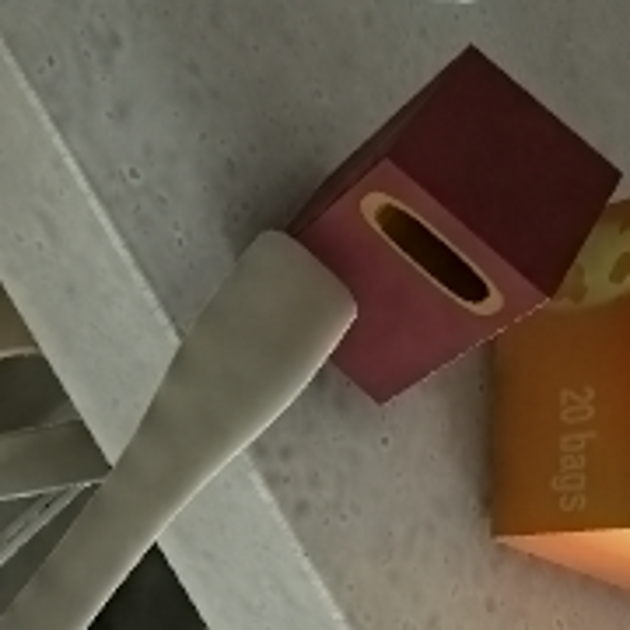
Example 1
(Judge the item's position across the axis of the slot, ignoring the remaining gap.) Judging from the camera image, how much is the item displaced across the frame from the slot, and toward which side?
15 mm toward the left
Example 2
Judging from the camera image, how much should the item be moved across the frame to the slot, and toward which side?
15 mm toward the right
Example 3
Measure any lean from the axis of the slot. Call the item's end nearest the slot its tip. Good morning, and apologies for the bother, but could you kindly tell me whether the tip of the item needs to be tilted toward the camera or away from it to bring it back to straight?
Toward
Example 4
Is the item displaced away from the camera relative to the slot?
Yes
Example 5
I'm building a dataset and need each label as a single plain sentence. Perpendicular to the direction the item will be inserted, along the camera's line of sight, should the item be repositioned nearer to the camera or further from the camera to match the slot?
It should be repositioned nearer to the camera.
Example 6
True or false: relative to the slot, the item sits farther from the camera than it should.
True
